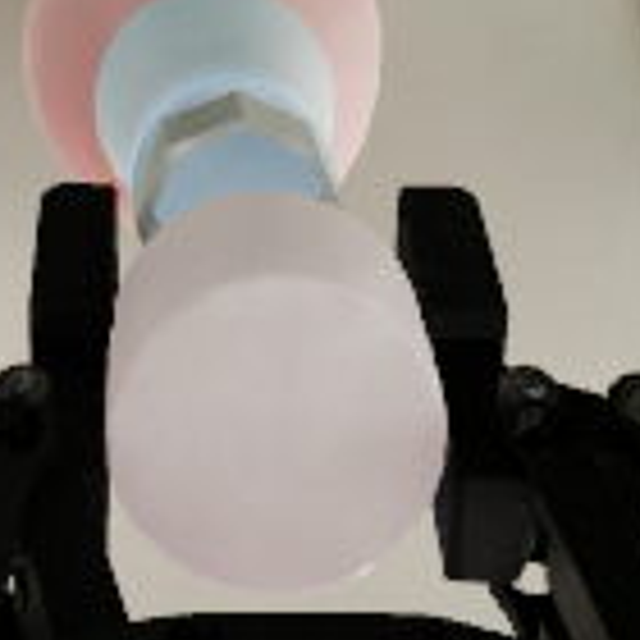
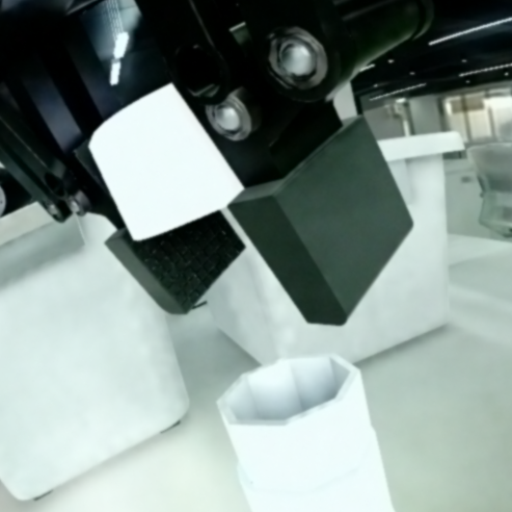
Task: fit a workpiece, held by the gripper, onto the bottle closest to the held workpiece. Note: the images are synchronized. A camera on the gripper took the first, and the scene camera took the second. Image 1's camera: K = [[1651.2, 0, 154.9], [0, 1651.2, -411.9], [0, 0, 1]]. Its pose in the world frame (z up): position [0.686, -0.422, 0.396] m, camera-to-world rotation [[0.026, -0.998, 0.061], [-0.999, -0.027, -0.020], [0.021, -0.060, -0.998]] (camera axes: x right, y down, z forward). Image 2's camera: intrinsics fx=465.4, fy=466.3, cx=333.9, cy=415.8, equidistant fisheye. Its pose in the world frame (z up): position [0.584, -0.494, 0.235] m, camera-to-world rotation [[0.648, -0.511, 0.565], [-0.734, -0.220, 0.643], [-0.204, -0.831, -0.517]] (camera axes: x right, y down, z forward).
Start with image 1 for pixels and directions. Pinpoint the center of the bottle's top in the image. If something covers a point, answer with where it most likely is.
(241, 225)

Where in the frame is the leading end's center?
(264, 340)

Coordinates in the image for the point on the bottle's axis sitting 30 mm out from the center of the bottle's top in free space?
(264, 325)

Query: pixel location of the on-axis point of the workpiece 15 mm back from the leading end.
(276, 433)

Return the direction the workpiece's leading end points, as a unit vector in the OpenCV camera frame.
[0.00, -0.09, 1.00]

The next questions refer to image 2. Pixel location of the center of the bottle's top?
(286, 385)

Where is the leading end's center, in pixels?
(228, 192)

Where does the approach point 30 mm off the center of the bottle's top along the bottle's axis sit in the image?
(236, 207)

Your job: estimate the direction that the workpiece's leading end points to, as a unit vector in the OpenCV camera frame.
[0.31, 0.75, 0.58]

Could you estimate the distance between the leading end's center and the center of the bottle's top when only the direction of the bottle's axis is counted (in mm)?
32.3 mm

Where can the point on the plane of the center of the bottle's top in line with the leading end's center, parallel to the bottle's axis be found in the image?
(283, 386)

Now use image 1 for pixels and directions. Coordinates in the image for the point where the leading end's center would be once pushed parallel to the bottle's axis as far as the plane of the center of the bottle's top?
(240, 229)

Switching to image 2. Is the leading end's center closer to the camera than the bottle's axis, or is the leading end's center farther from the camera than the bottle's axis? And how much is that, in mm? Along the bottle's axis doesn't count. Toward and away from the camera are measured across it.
closer, 0.1 mm

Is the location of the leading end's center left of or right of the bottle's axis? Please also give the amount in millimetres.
left, 0.5 mm

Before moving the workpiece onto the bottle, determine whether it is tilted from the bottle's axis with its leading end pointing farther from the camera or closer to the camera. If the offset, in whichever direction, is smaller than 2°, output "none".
farther

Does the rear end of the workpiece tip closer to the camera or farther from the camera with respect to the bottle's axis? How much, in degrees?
closer, 4°

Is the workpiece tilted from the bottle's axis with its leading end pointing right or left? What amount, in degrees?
right, 7°

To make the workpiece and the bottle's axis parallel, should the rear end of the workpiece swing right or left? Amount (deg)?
right, 7°
